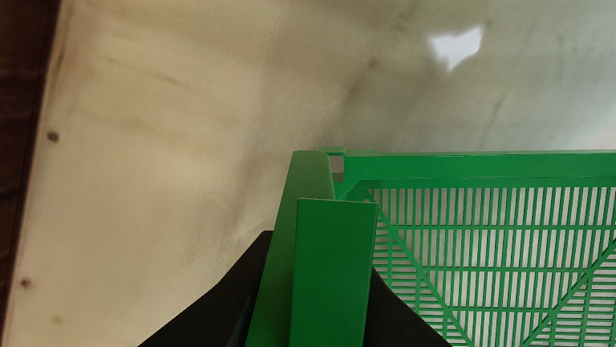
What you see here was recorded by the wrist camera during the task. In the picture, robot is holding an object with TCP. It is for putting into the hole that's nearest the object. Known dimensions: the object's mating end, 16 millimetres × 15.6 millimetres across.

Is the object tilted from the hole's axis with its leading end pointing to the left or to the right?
Left

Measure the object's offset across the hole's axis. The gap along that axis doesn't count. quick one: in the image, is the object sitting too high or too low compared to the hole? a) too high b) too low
a

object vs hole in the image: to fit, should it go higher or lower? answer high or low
low

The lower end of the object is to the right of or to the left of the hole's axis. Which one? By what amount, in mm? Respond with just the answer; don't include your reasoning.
Left, 10.3 mm

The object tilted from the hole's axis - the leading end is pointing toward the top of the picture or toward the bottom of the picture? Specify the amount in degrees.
Up, 3°

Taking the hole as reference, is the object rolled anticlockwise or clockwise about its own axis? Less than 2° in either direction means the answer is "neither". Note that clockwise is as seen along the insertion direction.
Clockwise
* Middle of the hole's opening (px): (330, 169)
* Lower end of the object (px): (310, 164)
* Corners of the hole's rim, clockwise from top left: (315, 155), (343, 154), (344, 182), (316, 182)
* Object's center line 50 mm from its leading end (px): (309, 193)
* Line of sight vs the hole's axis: 12°
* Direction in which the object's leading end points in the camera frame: [0.02, -0.27, 0.96]
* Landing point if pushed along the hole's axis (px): (312, 160)
